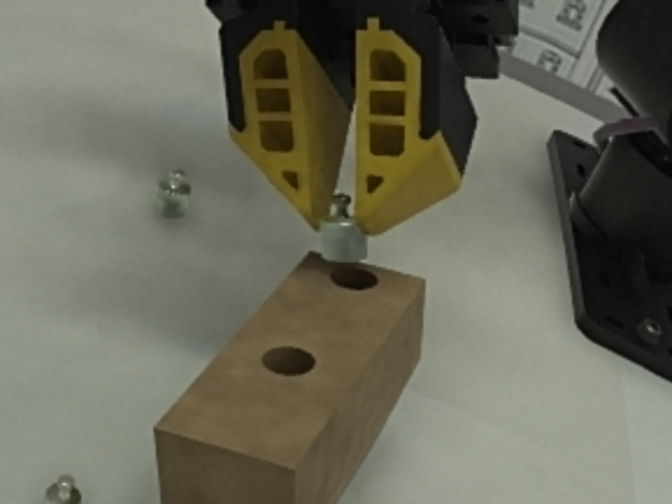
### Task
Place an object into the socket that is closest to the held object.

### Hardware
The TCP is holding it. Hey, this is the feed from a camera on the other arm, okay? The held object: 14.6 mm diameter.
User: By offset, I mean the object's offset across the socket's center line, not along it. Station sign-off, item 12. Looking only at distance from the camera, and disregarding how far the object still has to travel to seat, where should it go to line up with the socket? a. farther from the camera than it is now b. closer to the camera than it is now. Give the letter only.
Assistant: b

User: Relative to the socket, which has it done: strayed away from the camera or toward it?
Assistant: away

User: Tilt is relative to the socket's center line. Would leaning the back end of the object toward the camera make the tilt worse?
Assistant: No

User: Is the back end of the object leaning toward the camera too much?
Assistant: No
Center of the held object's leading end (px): (344, 257)
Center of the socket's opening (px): (354, 278)
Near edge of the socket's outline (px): (354, 289)
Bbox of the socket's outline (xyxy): [330, 267, 378, 290]
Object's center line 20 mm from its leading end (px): (341, 197)
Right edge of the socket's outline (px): (378, 280)
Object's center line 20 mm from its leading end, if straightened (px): (344, 202)
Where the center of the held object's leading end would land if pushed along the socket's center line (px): (344, 273)
